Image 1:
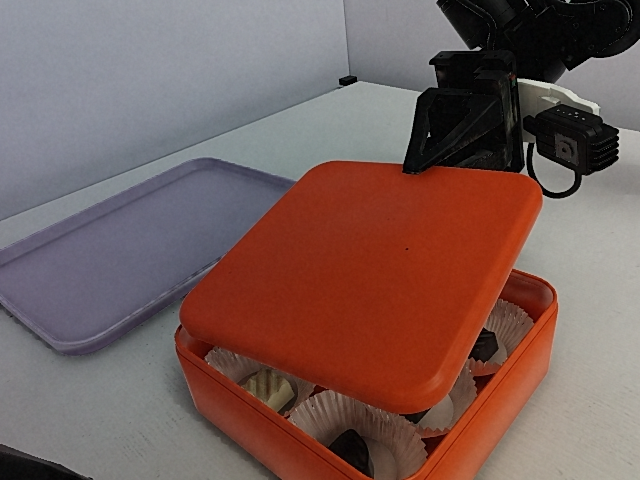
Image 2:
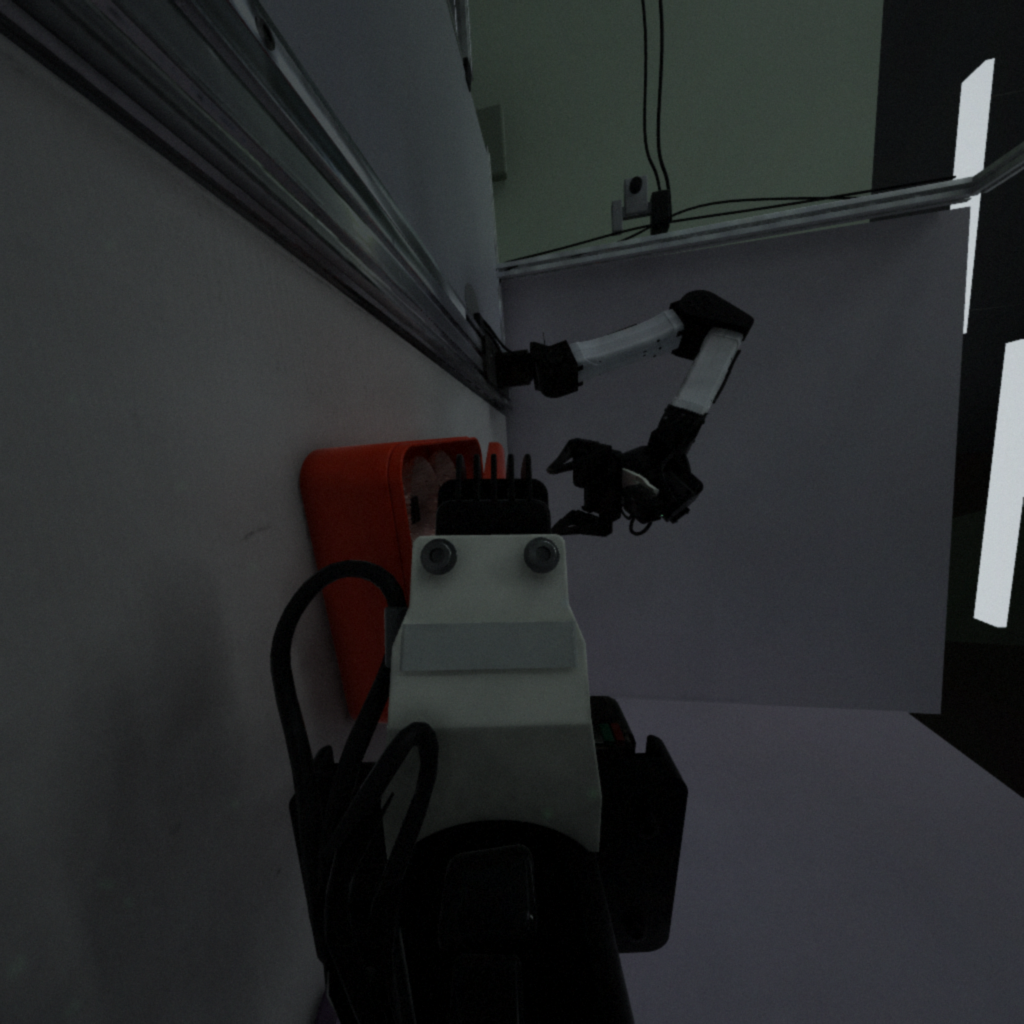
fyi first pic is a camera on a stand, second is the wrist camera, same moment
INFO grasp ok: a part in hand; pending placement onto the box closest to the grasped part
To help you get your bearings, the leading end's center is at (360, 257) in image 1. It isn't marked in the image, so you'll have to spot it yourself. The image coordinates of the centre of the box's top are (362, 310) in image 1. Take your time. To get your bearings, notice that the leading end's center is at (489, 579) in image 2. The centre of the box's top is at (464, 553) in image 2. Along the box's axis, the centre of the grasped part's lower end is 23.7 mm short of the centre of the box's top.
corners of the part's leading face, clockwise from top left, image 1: (322, 167), (553, 185), (432, 429), (168, 328)
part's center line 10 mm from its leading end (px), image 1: (356, 245)
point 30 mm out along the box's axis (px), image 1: (359, 271)
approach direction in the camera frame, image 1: [0.12, 0.84, 0.53]
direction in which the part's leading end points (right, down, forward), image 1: [0.29, 0.76, 0.58]
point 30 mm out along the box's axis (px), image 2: (500, 552)
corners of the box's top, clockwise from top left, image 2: (394, 444), (480, 436), (496, 602), (440, 741)
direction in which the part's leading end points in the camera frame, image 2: [-1.00, 0.02, -0.03]
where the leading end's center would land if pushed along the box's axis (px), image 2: (459, 580)
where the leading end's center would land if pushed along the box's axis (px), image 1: (363, 286)

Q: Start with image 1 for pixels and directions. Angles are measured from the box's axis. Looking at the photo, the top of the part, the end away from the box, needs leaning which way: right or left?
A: right

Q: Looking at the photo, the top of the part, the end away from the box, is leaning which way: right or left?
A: left

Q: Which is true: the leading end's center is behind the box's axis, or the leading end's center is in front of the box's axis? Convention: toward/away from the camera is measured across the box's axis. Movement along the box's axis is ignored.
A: behind

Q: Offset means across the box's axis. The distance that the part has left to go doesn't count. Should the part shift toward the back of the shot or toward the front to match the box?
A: Toward the front

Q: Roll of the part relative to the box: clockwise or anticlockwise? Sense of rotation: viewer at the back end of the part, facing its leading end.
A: anticlockwise

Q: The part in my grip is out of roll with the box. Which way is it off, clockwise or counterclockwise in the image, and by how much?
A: Counterclockwise, by 8°.

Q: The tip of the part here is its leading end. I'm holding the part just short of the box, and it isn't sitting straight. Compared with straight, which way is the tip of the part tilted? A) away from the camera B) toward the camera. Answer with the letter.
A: A
